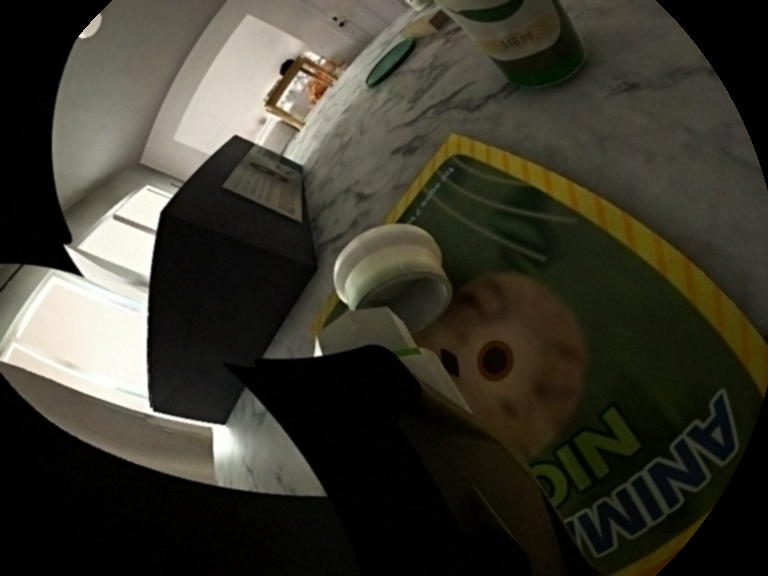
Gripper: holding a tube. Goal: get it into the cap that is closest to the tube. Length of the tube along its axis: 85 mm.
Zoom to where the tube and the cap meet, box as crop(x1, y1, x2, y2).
crop(170, 70, 510, 410)
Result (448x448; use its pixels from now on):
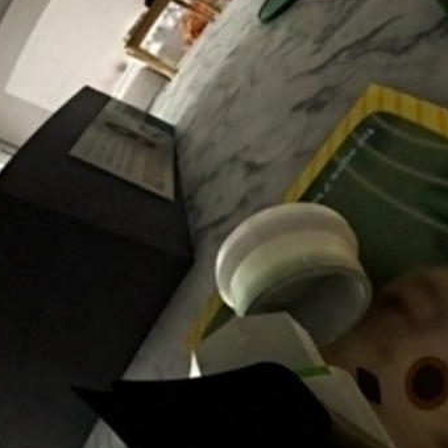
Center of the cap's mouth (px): (309, 316)
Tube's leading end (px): (249, 356)
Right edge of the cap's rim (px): (365, 296)
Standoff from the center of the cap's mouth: 6.7 mm
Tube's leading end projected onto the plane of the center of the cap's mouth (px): (241, 327)
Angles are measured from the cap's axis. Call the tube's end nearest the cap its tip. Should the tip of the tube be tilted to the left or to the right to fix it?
The tip should be tilted to the right.
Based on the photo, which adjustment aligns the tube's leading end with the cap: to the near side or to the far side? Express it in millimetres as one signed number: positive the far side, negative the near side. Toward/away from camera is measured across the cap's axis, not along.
3.9
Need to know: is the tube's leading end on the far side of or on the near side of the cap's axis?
Near side
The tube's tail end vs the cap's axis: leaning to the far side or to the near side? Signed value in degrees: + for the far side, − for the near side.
-3
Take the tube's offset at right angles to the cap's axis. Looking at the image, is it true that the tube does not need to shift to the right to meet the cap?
No
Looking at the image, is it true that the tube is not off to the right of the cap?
Yes
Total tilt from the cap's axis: 7 deg
